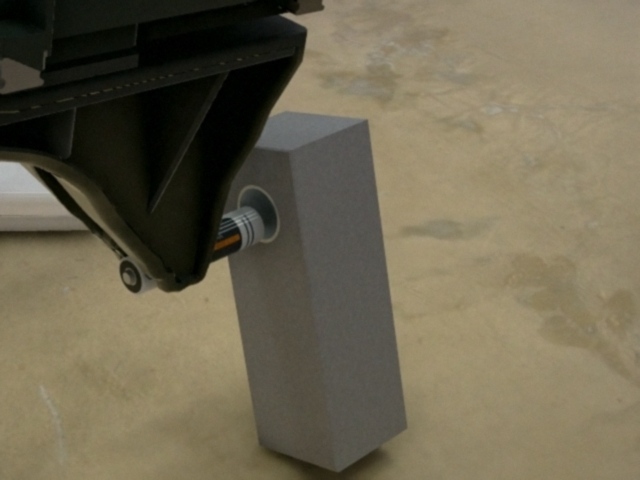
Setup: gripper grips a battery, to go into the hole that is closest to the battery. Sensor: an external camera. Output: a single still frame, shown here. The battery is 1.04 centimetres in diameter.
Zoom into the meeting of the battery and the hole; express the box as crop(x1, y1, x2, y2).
crop(180, 170, 300, 290)
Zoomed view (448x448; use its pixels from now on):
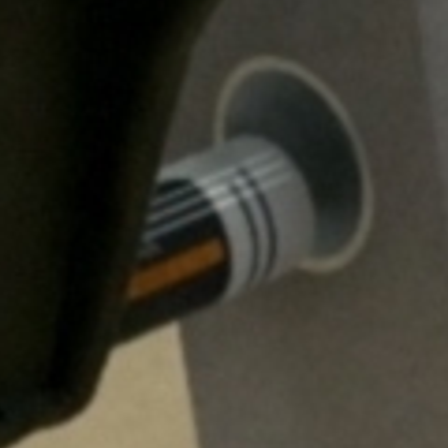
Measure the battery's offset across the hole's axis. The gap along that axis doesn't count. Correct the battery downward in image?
No
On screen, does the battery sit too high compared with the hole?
No
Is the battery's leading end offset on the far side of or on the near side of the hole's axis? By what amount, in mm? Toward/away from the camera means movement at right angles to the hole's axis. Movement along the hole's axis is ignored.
far side, 2.3 mm
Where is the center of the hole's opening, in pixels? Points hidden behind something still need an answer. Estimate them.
(292, 164)
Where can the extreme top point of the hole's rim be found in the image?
(252, 72)
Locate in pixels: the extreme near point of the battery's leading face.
(311, 183)
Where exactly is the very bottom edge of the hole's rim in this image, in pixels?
(332, 256)
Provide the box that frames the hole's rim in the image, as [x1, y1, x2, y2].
[223, 68, 363, 259]
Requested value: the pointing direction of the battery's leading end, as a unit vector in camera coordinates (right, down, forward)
[0.69, -0.32, 0.64]
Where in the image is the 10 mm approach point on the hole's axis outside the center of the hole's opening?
(191, 208)
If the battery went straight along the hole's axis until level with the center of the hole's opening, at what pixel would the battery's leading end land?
(284, 194)
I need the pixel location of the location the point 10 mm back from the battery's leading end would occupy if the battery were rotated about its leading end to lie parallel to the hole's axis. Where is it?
(169, 245)
